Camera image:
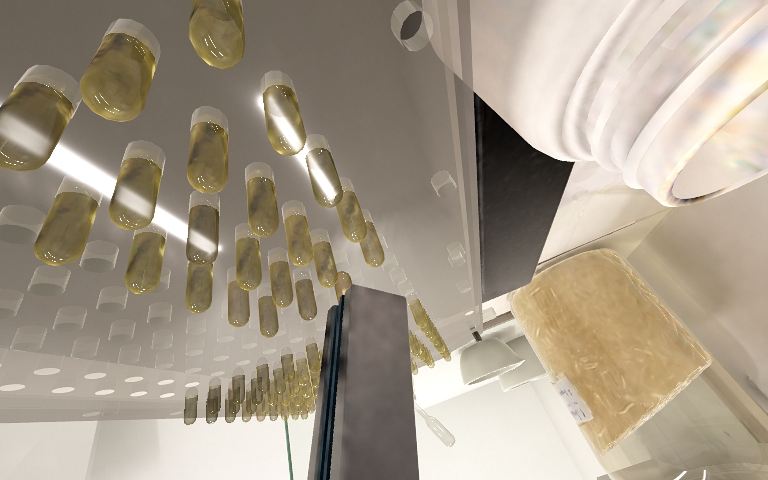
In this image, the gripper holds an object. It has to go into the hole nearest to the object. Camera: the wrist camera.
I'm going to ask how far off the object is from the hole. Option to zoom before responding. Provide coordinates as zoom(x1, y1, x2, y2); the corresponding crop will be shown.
zoom(280, 210, 380, 310)
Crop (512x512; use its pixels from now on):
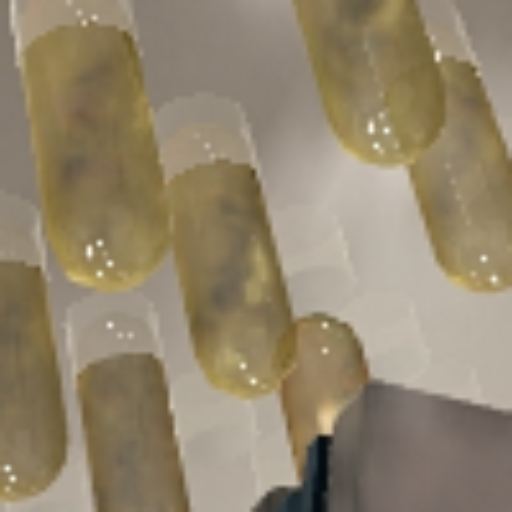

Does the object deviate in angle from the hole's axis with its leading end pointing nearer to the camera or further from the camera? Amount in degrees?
nearer, 5°

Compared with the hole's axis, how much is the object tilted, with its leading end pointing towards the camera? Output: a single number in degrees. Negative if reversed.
5

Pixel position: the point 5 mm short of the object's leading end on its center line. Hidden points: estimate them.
(325, 386)

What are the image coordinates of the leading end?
(309, 319)

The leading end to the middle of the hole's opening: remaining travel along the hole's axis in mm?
4 mm

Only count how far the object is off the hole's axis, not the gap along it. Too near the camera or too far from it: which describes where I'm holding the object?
Too near the camera.

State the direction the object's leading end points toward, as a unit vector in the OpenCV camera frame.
[-0.29, -0.83, 0.48]

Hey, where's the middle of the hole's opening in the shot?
(312, 291)

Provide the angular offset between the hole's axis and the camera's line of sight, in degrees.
59°

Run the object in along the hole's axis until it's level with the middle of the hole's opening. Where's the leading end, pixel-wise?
(295, 265)

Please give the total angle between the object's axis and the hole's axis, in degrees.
5°
